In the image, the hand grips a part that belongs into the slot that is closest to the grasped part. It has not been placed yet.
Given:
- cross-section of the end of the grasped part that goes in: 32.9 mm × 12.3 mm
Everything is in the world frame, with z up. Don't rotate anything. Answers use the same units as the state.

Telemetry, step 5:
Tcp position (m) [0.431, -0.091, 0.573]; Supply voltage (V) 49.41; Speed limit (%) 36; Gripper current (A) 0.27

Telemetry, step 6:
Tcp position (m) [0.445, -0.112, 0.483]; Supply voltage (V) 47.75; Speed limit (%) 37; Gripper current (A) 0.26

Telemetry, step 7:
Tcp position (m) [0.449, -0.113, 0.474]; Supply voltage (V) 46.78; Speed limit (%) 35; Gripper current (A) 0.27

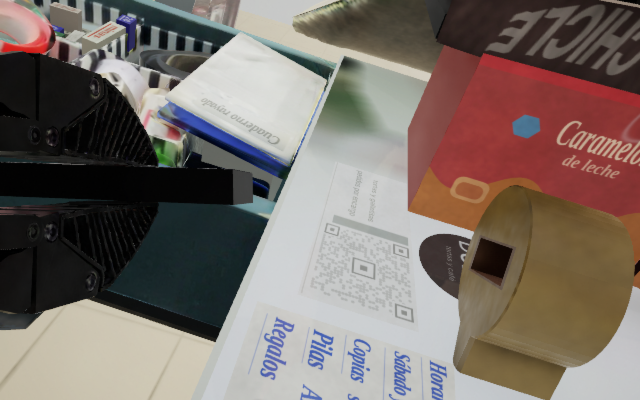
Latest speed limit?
35%
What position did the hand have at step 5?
[0.431, -0.091, 0.573]
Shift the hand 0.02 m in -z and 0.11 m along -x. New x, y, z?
[0.339, -0.113, 0.454]
